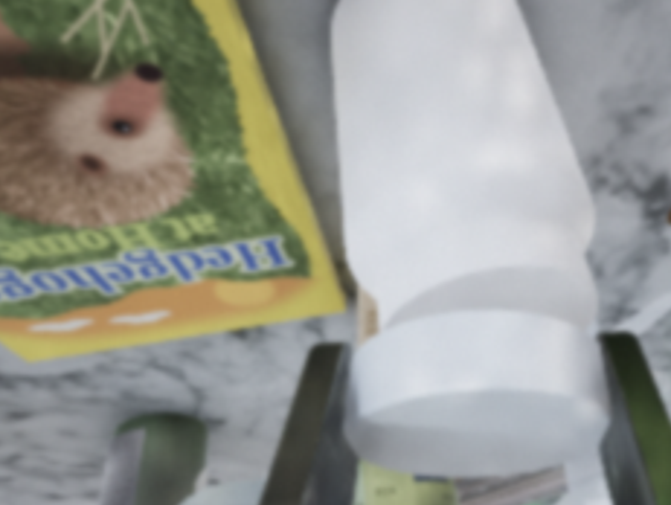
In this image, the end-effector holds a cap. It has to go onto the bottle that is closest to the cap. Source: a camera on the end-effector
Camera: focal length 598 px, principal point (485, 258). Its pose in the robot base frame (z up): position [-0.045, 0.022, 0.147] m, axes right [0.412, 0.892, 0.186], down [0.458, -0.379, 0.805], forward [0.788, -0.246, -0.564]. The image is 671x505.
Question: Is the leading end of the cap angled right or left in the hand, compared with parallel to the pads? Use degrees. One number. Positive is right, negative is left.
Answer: 0
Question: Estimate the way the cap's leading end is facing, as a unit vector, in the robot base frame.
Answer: [0.06, 0.13, -0.99]
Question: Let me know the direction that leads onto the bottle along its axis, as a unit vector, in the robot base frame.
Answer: [0.00, 0.00, -1.00]
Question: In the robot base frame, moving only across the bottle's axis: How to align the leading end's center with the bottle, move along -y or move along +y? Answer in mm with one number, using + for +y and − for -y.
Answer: 5
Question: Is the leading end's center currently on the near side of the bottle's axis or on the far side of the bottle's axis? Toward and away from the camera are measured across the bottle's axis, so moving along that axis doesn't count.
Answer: Far side
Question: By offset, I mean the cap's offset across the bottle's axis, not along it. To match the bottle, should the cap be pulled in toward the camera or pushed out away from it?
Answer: Pulled in
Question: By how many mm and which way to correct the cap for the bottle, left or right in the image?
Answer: 4 mm right
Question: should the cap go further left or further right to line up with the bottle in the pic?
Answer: further right
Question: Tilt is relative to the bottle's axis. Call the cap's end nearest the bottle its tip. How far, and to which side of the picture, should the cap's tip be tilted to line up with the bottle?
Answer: 8° to the left
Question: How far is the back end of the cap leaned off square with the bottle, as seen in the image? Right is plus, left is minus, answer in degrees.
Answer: -8°
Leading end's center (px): (477, 372)
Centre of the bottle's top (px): (491, 329)
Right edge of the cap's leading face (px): (604, 362)
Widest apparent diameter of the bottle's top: 222 px
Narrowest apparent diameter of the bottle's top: 105 px
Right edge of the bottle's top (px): (599, 306)
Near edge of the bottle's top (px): (481, 269)
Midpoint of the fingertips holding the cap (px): (477, 365)
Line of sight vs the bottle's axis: 62°
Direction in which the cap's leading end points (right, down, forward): [-0.05, -0.82, 0.57]
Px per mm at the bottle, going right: 5.3
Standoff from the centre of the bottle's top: 6 mm
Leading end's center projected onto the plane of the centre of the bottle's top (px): (472, 343)
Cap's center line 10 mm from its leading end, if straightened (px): (487, 424)
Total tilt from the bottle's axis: 8°
